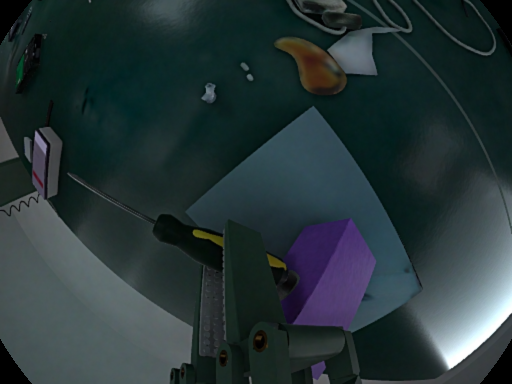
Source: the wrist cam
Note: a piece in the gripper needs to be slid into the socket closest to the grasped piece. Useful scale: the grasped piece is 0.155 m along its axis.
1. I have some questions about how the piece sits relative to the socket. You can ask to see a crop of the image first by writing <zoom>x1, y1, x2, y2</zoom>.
<zoom>120, 120, 350, 350</zoom>
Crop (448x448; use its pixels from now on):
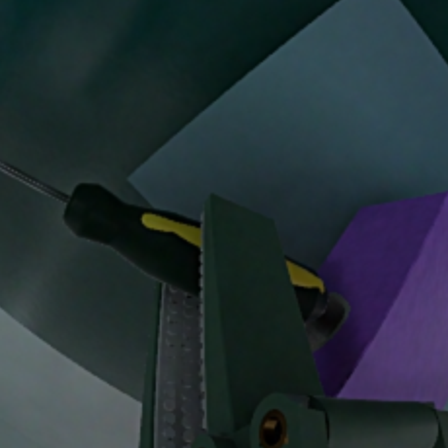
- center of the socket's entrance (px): (313, 323)
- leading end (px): (318, 302)
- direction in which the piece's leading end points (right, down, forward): [0.81, 0.46, 0.36]
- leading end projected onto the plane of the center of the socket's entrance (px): (330, 314)
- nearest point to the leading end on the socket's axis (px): (301, 311)

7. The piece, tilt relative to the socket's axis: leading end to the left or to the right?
right

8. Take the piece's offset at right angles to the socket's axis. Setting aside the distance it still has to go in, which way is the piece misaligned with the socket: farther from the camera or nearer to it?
Nearer

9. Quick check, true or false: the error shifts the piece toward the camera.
True

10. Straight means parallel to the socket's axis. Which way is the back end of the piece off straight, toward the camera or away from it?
Toward the camera, by 9°.
